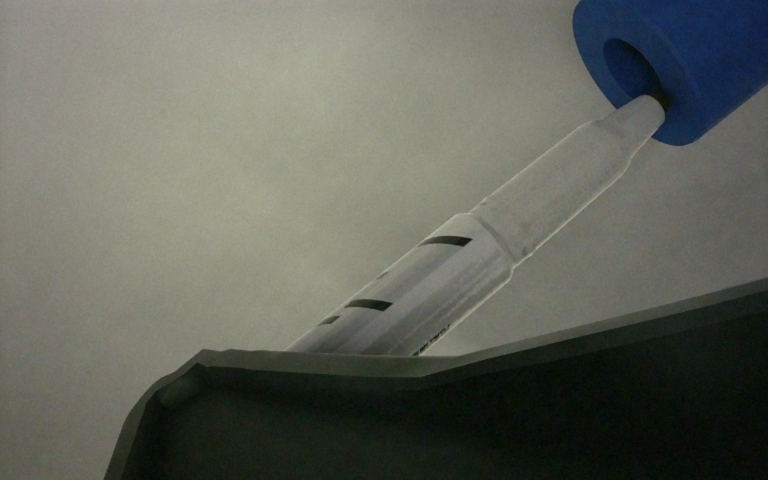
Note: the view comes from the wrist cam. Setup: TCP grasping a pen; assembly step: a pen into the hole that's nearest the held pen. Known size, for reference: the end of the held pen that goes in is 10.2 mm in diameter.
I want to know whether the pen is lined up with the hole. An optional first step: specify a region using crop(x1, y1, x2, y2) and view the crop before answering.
crop(398, 0, 768, 370)
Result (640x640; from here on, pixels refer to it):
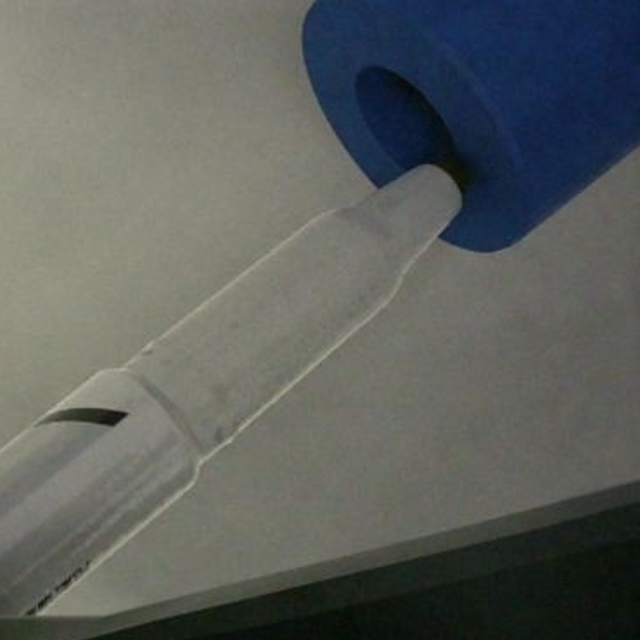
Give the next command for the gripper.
Swing the pen's back end 8.5 degrees to the far side, pivoting on its leading end. Shift the pen 5.1 mm toward the top of the picture and 3.1 mm to the far side. Then guide it straight in.
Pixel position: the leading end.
(461, 169)
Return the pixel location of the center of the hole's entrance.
(406, 127)
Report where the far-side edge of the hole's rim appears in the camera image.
(382, 147)
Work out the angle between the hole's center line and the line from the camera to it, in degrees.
65.4
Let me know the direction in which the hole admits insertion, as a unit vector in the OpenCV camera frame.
[0.79, -0.61, 0.09]
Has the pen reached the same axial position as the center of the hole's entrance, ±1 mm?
yes
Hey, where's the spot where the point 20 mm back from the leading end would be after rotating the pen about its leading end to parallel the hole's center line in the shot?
(254, 331)
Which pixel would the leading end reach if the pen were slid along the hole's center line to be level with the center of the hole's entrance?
(463, 168)
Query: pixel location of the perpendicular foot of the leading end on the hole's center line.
(405, 128)
